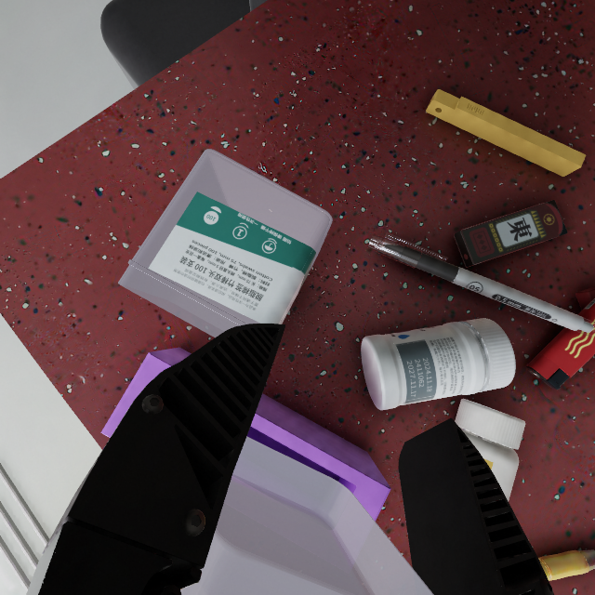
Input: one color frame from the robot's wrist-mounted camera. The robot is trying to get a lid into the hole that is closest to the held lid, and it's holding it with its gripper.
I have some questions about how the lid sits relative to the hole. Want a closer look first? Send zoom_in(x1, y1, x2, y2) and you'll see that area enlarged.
zoom_in(70, 255, 410, 595)
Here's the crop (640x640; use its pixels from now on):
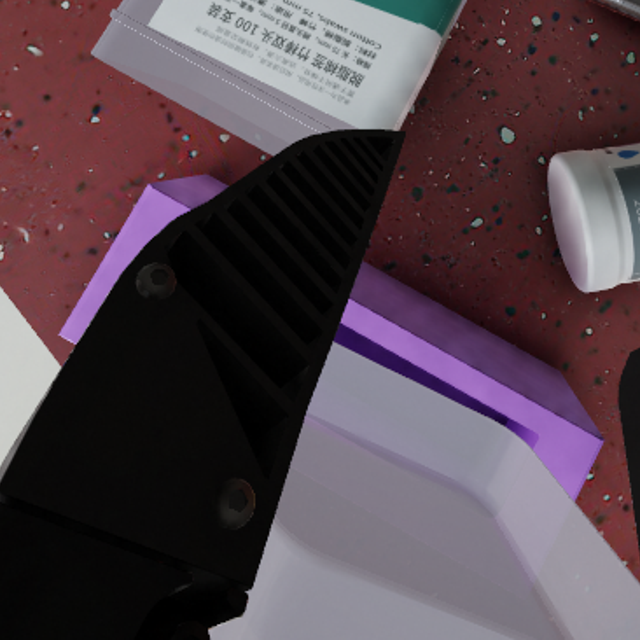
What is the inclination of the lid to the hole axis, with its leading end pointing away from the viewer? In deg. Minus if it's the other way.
-2
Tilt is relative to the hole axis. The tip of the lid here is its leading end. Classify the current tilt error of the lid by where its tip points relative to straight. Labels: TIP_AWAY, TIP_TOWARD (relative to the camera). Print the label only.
TIP_TOWARD
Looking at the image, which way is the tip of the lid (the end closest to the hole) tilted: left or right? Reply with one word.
left
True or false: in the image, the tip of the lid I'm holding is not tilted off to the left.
False
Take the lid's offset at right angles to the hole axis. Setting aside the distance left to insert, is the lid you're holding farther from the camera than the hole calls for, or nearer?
Nearer
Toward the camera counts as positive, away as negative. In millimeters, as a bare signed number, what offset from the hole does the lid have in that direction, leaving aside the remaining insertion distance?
5.7
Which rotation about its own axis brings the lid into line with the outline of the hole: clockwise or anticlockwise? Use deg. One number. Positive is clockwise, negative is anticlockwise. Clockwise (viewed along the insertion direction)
-1
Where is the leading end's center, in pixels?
(374, 407)
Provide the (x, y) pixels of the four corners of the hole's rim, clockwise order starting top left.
(272, 284), (540, 435), (495, 523), (224, 369)
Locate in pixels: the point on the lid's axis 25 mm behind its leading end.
(400, 472)
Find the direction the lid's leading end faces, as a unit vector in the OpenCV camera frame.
[-0.27, 0.02, 0.96]
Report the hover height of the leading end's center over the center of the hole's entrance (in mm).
17.4 mm
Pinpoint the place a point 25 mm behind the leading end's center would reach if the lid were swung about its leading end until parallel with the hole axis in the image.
(366, 465)
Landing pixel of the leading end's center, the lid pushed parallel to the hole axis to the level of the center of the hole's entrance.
(378, 377)
